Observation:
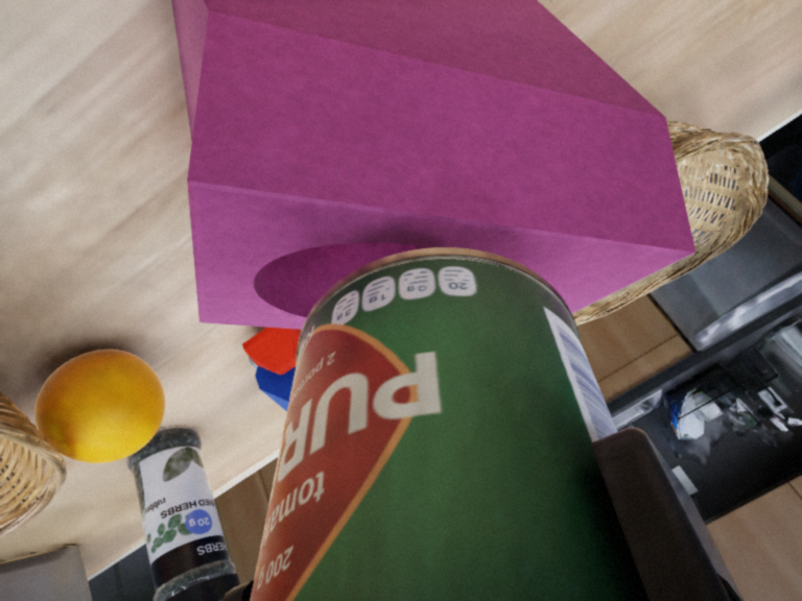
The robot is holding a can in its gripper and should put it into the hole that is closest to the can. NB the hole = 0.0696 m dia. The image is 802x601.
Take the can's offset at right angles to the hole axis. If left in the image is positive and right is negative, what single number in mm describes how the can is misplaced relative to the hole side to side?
-17.4 mm
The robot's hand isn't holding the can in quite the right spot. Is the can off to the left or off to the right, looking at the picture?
It's off to the right.
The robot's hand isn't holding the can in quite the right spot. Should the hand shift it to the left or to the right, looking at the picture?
It should shift it to the left.
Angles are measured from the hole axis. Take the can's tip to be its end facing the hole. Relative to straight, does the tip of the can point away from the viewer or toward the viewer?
away
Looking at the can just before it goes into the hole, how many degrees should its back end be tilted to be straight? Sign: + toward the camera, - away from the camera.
-33°
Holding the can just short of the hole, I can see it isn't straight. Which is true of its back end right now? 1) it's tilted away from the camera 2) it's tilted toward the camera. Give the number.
2
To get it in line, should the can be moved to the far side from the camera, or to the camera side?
To the far side from the camera, 27.9 mm.
